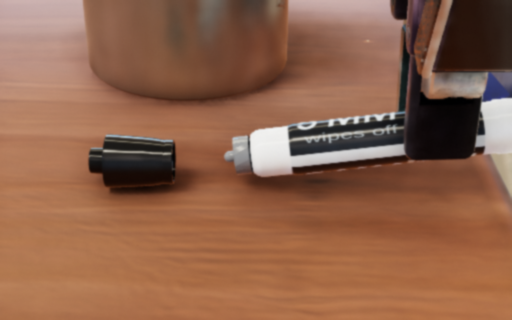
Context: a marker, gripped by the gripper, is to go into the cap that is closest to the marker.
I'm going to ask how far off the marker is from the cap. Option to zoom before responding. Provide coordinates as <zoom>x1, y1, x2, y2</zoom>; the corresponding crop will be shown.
<zoom>140, 0, 430, 290</zoom>
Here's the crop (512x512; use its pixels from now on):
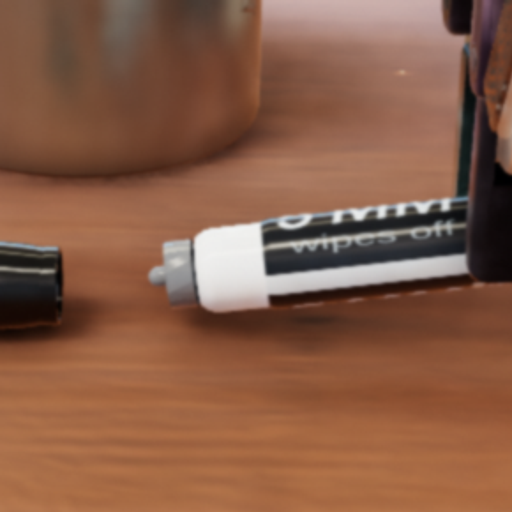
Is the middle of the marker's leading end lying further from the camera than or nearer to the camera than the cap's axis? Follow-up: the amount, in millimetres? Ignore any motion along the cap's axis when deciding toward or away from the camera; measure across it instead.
Hard to tell from this view: probably between 5.0 mm nearer and 12.0 mm further. I'd look again from closer, or from another side.
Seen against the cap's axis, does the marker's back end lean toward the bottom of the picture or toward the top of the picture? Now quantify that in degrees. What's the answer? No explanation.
up, 7°
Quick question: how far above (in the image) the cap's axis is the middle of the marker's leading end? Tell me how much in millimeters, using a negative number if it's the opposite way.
1.9
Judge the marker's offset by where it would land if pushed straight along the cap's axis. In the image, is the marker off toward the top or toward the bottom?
Top
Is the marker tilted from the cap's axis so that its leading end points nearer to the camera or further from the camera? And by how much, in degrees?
further, 6°
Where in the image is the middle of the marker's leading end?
[148, 277]
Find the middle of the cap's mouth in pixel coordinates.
[59, 285]
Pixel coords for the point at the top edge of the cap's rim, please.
[60, 250]
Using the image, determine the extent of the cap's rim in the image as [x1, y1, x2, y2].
[56, 250, 62, 321]
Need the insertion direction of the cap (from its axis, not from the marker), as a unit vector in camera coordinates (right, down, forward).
[-1.00, -0.02, -0.02]
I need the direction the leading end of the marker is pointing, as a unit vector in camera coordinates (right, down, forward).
[-0.99, 0.11, 0.08]
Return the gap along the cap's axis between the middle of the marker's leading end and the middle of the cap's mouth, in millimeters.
17.3 mm
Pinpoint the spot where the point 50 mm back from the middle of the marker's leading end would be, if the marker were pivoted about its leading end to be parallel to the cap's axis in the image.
[404, 281]
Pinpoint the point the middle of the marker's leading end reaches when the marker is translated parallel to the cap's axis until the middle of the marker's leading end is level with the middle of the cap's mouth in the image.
[59, 276]
